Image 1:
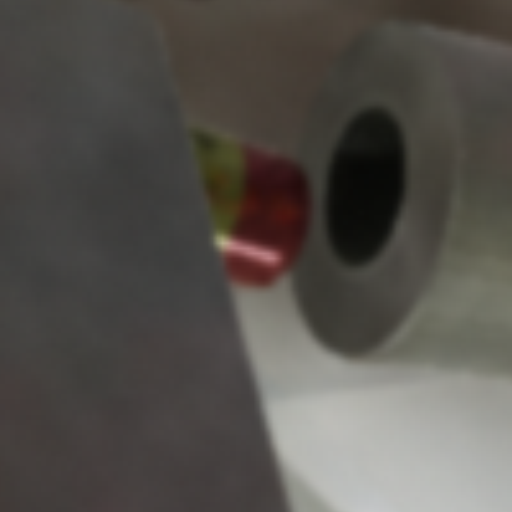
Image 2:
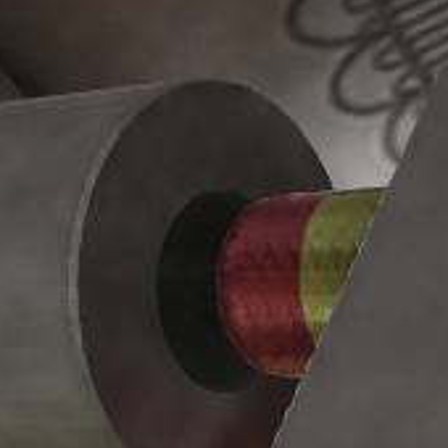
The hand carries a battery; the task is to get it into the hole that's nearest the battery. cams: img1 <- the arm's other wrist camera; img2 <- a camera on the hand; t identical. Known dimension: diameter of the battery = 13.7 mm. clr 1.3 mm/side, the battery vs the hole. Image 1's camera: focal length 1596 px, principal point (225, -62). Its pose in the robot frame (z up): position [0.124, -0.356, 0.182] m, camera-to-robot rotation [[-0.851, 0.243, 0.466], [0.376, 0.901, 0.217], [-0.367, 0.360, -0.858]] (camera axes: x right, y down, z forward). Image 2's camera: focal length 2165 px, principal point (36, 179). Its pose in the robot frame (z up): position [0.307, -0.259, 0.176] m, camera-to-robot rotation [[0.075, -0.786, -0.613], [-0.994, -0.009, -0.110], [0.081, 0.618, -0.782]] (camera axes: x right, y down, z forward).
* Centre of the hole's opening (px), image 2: (225, 291)
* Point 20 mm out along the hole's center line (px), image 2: (431, 284)
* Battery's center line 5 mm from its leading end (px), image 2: (301, 285)
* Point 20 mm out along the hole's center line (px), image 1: (185, 153)
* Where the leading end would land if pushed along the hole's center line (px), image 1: (352, 238)
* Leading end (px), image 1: (293, 228)
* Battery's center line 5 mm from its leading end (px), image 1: (249, 215)
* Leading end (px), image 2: (246, 288)
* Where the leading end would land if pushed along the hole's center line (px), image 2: (180, 290)

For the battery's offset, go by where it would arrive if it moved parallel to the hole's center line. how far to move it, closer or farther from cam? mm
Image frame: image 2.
farther, 5.4 mm

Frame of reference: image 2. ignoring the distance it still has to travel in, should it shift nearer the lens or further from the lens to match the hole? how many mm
further from the lens, 5.4 mm

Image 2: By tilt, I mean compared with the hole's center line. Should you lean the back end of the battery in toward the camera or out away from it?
toward
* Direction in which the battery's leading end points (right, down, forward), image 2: [-0.77, 0.08, 0.63]
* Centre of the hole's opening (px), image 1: (363, 186)
